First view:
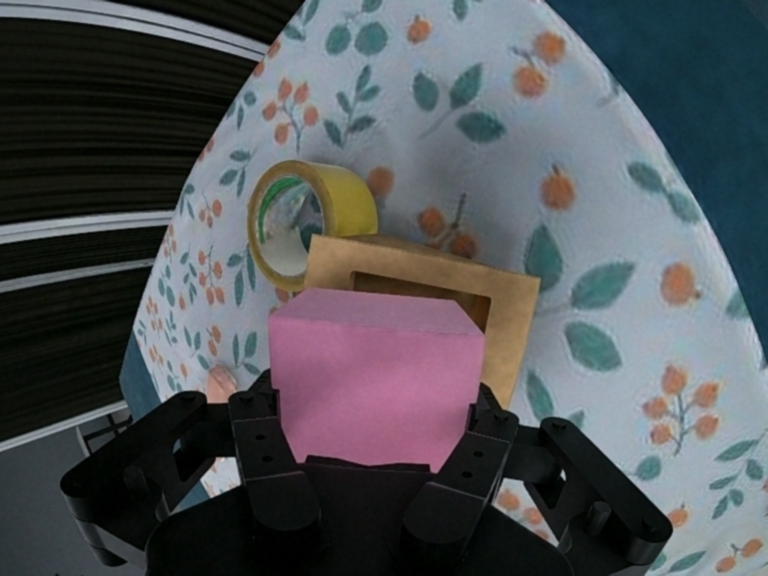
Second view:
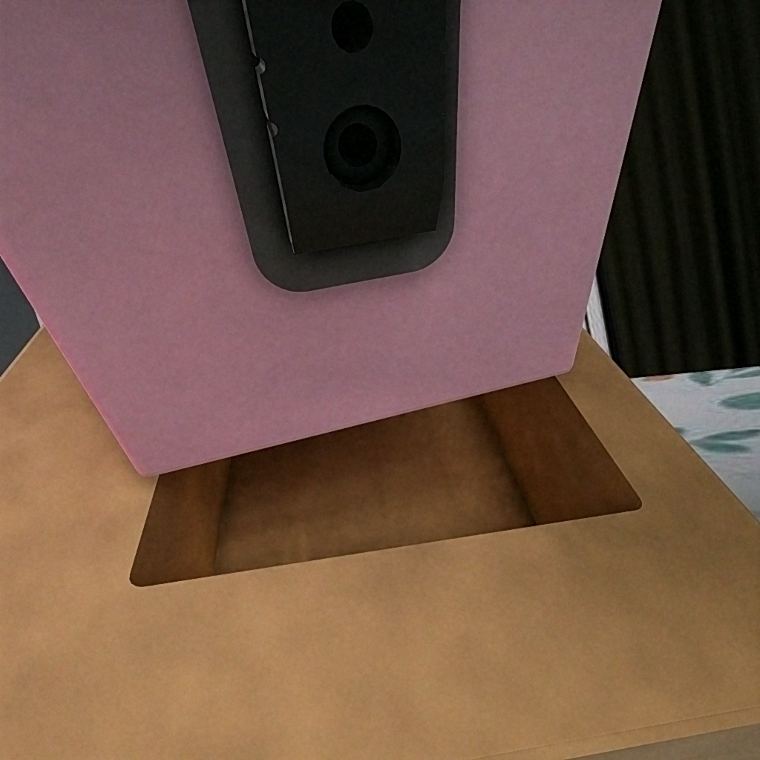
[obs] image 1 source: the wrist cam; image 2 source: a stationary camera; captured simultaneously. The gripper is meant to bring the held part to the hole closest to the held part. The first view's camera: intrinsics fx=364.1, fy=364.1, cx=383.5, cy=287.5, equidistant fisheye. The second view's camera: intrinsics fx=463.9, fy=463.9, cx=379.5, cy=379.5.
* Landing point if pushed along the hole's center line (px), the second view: (338, 337)
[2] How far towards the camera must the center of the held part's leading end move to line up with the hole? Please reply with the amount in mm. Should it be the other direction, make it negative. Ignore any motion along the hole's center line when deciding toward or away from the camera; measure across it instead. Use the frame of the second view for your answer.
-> 16
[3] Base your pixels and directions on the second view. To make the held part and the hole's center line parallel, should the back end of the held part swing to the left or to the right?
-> Right
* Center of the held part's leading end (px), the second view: (336, 313)
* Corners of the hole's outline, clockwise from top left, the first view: (351, 270), (494, 296), (463, 424), (329, 404)
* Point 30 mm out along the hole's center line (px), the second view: (371, 228)
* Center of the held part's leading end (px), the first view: (377, 361)
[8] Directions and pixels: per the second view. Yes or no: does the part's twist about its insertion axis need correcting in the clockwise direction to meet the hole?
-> Yes
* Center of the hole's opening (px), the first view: (411, 353)
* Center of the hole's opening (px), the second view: (373, 380)
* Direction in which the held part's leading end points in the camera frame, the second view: [0.08, 0.78, 0.62]
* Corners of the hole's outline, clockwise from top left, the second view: (210, 301), (489, 282), (657, 517), (126, 587)
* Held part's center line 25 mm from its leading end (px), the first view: (375, 383)
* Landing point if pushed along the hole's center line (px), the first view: (378, 358)
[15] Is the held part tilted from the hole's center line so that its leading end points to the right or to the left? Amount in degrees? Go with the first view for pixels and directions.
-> 2° right
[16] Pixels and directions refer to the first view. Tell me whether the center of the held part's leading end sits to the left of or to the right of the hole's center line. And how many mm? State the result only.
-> 17 mm left
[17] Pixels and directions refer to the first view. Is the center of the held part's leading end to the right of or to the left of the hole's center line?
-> Left
